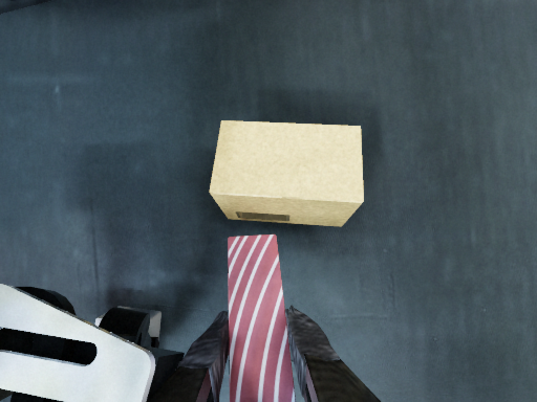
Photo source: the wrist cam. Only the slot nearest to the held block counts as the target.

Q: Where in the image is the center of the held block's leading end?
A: (252, 238)

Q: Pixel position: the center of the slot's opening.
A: (263, 216)

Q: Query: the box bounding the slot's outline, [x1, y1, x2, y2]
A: [237, 212, 287, 220]

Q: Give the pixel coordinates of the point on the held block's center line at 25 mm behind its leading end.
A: (255, 285)

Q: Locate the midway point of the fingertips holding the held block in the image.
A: (257, 315)

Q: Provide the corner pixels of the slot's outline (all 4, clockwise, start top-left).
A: (237, 212), (287, 215), (286, 220), (240, 217)

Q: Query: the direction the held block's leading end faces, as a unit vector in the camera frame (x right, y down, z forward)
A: [-0.09, -0.81, 0.57]

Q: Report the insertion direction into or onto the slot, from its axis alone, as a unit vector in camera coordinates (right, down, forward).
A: [0.08, -0.94, 0.33]

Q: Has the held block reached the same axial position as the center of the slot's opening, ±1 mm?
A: No

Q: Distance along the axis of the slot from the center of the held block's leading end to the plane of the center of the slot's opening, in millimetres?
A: 13 mm

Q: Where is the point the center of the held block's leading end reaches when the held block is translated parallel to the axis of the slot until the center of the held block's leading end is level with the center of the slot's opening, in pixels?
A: (254, 215)

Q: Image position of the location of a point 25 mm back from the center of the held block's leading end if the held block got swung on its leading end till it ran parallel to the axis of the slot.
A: (247, 287)

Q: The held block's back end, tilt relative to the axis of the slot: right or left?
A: Right

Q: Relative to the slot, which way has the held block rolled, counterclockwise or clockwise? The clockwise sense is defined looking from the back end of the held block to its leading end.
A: Clockwise

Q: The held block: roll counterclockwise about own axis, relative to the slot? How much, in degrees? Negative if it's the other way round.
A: -4.4

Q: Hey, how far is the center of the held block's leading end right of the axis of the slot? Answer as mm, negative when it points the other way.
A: -5

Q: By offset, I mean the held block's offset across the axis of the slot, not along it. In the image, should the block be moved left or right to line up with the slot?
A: Right

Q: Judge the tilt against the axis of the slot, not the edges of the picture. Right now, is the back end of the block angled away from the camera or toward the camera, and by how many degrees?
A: Toward the camera, 16.4 degrees

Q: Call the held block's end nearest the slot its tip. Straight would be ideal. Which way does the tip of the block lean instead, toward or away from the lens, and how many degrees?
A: Away from the lens, 16.4°

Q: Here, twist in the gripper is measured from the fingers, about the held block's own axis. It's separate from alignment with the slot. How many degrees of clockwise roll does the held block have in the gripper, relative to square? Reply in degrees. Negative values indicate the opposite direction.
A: 2.6
